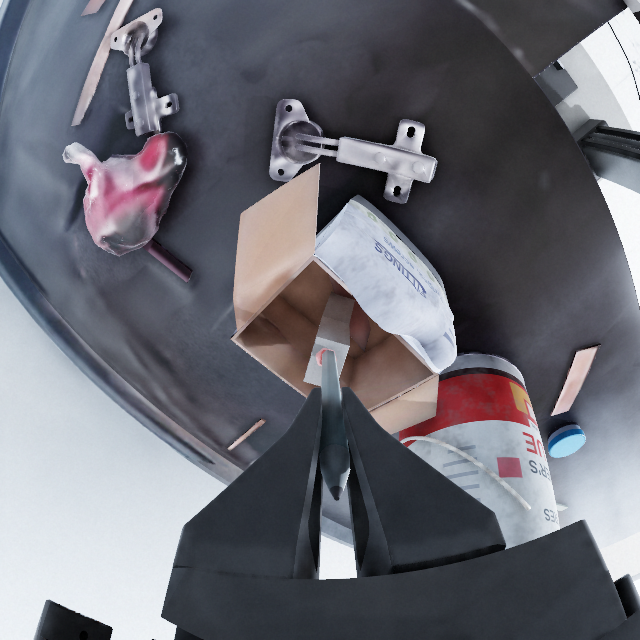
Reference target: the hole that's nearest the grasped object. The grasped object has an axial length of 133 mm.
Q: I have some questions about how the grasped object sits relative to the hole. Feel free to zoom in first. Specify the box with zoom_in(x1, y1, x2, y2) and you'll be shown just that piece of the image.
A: zoom_in(280, 300, 380, 400)
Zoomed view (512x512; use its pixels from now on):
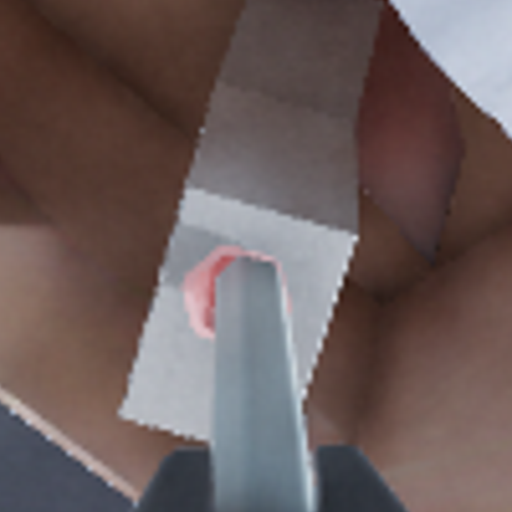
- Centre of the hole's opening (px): x=236, y=297
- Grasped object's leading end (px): x=250, y=287
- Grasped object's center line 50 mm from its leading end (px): x=258, y=420
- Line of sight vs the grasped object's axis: 14°
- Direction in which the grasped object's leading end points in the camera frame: [0.01, -0.13, 0.99]
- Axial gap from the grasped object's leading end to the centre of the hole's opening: 0.1 cm
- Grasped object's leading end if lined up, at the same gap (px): x=235, y=301
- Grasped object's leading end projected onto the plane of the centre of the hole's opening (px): x=250, y=283
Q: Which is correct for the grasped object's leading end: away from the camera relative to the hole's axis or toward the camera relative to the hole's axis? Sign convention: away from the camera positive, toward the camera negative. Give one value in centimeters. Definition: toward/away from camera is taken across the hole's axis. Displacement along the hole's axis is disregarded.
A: -0.2
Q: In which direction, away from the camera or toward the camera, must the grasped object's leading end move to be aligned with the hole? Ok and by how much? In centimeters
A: Away, 0.2 cm
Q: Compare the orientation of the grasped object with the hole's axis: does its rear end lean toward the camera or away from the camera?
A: Toward
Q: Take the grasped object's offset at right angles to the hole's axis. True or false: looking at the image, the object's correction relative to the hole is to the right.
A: False
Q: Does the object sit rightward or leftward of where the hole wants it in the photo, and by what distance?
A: Rightward, 1 mm
